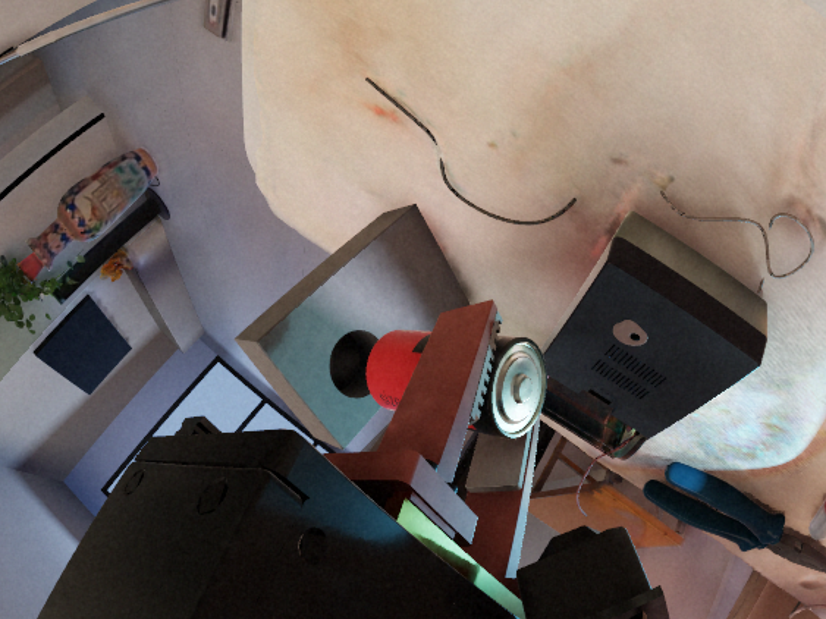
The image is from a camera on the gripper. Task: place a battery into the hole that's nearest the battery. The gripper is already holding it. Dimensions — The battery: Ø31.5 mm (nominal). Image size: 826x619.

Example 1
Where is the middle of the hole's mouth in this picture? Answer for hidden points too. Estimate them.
[359, 364]
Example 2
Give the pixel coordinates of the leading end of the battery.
[397, 370]
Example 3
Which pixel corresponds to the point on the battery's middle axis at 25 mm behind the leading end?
[444, 377]
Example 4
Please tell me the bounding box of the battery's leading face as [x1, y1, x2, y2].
[365, 329, 427, 409]
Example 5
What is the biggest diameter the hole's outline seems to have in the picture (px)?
69
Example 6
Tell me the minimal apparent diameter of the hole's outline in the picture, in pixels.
56
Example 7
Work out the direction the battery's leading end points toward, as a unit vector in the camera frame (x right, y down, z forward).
[-0.66, -0.03, 0.75]
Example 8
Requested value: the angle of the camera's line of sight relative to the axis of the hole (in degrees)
35
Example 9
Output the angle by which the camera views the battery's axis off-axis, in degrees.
41
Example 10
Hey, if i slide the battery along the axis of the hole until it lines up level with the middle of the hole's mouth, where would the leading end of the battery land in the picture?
[342, 361]
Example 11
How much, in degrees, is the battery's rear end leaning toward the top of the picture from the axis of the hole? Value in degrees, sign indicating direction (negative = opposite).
-1
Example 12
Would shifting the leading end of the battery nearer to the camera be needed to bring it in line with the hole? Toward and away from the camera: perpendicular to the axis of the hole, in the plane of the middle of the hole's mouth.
no
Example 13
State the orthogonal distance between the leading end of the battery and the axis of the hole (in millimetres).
9
